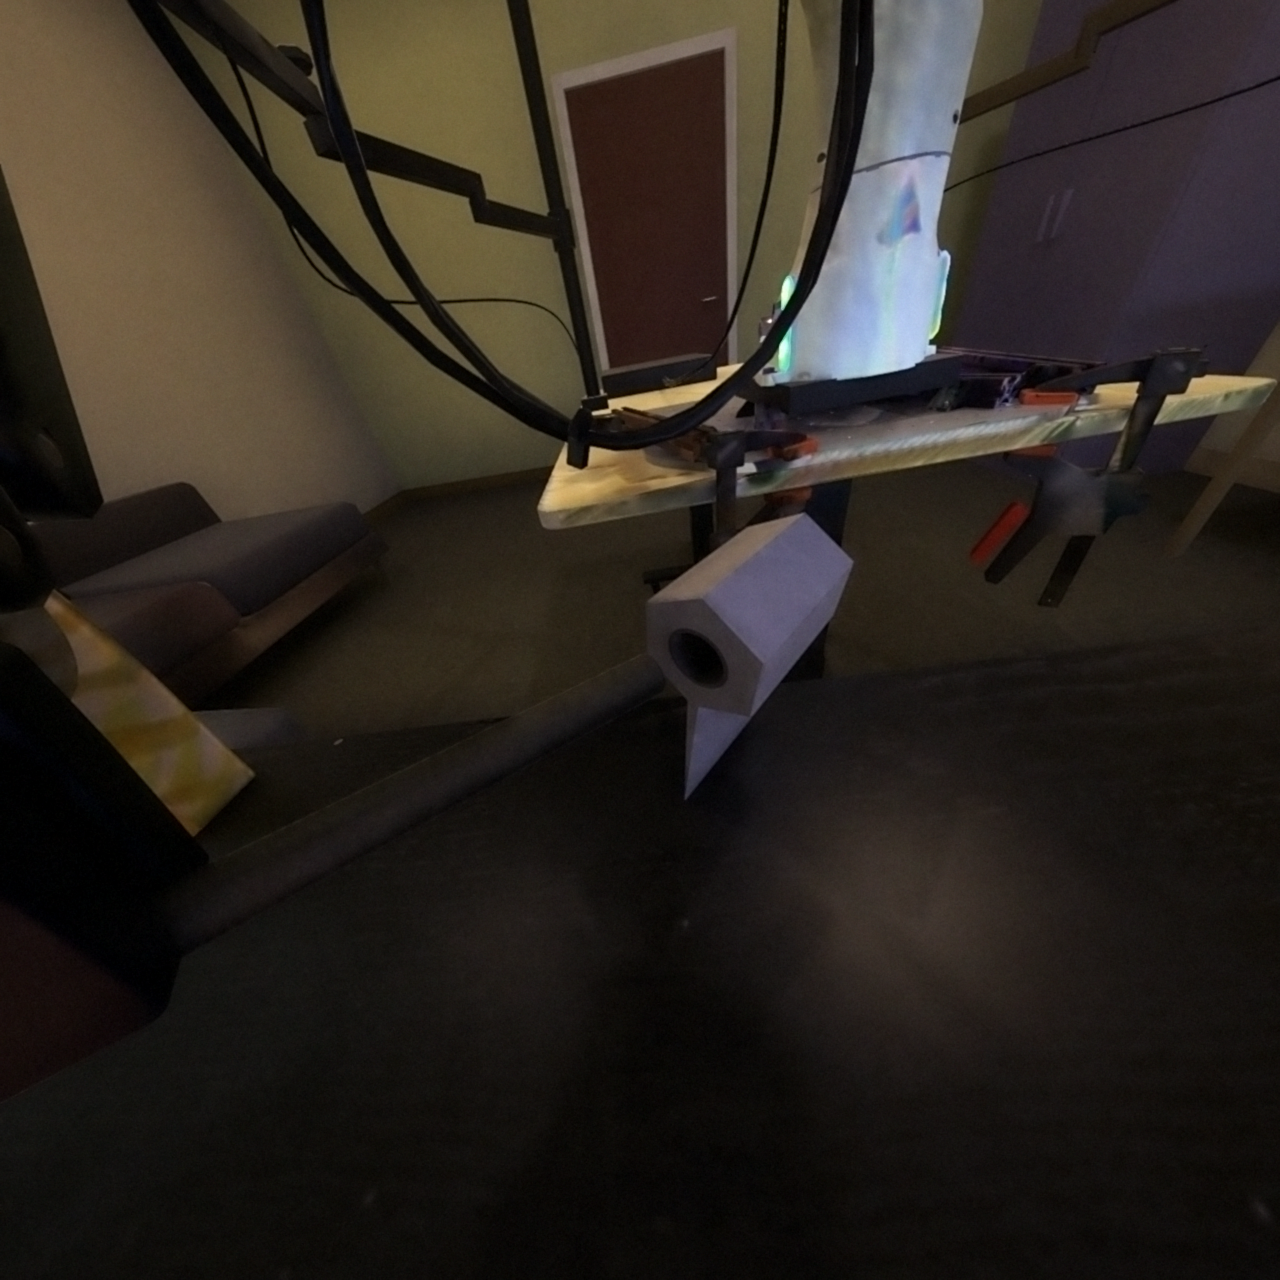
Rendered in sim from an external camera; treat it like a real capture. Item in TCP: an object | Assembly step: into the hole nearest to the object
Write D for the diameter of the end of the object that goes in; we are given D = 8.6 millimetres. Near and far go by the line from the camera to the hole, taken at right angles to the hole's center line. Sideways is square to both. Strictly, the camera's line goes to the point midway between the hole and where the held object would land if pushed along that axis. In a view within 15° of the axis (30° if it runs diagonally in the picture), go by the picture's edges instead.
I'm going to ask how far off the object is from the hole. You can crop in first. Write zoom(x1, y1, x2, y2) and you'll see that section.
zoom(510, 520, 790, 800)
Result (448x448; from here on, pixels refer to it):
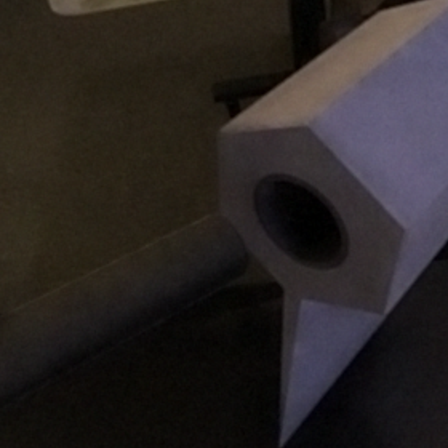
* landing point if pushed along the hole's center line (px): [278, 200]
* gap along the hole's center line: 9.8 mm
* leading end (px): [231, 243]
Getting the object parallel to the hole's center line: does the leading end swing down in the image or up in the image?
up
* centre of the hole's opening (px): [298, 222]
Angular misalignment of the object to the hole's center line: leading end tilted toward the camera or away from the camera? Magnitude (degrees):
toward, 4°
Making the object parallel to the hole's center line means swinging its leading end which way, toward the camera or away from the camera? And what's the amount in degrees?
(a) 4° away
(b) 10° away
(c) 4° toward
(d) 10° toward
a
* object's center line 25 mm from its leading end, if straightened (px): [74, 383]
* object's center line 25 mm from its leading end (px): [42, 340]
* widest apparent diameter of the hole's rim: 101 px
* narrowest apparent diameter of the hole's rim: 59 px
